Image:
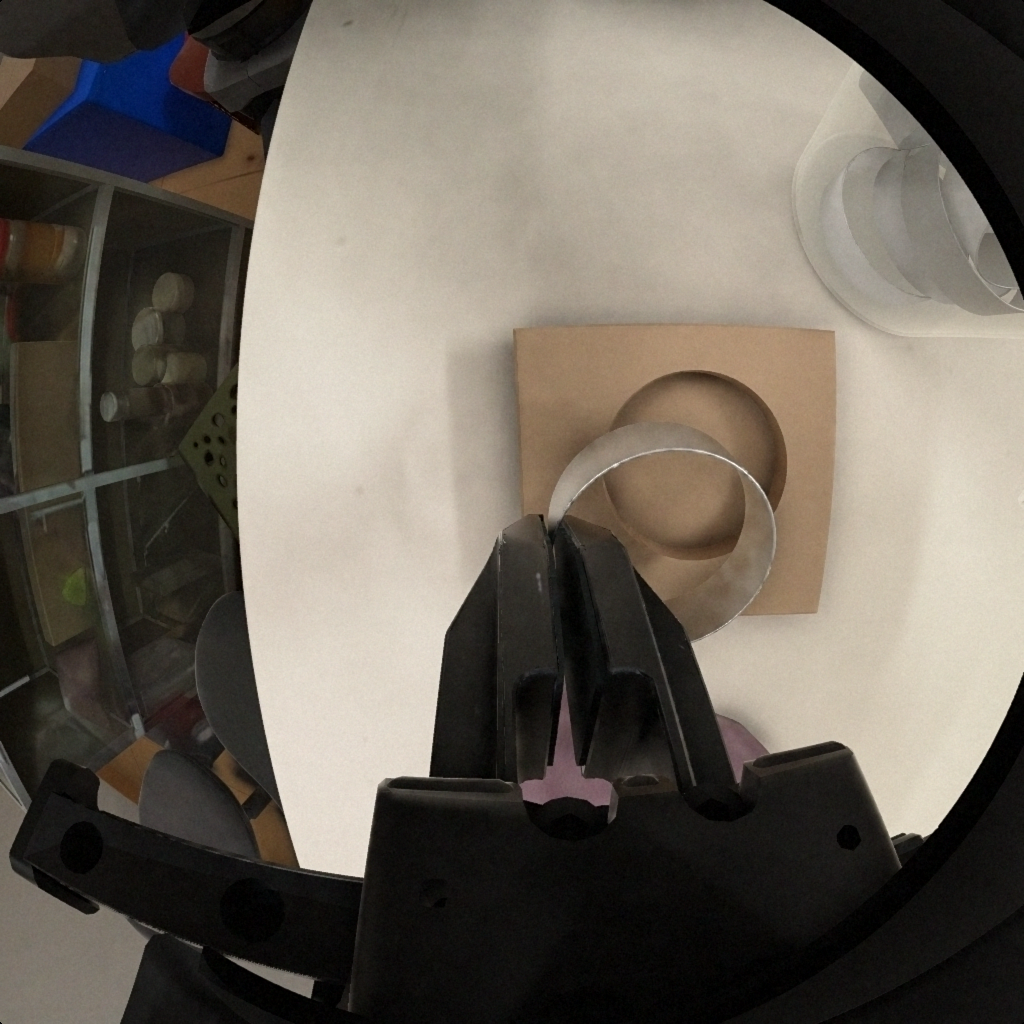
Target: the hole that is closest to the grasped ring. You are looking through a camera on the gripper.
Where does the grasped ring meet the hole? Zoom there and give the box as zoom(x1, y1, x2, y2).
zoom(320, 330, 780, 790)
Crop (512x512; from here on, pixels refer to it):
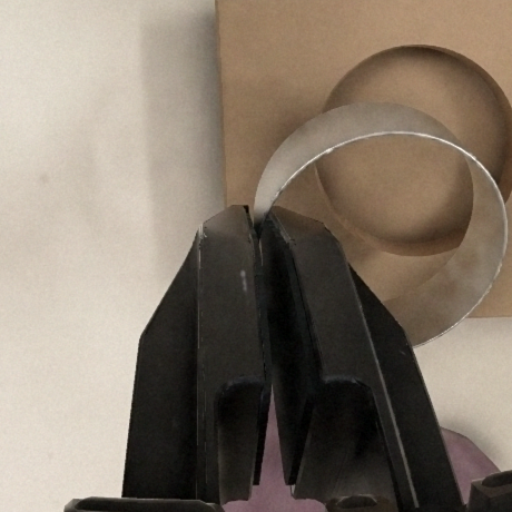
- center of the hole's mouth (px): [419, 153]
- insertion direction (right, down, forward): [0.20, -0.23, 0.95]
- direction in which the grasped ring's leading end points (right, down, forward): [0.06, -0.44, 0.89]
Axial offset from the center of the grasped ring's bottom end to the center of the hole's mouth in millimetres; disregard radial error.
Unclear from nearly end-on: probably 11 to 25 mm. A look from the side would help.
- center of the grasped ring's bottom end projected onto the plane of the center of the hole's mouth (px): [363, 194]
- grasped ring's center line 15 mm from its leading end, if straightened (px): [374, 234]
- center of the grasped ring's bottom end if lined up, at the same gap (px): [433, 165]
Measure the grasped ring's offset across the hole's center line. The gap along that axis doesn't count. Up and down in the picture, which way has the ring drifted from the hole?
Down
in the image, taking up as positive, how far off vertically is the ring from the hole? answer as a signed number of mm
-10 mm
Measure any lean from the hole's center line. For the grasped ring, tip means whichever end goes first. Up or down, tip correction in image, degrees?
Down 13°
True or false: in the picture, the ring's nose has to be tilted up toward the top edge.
False
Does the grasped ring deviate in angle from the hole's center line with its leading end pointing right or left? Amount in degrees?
left, 7°
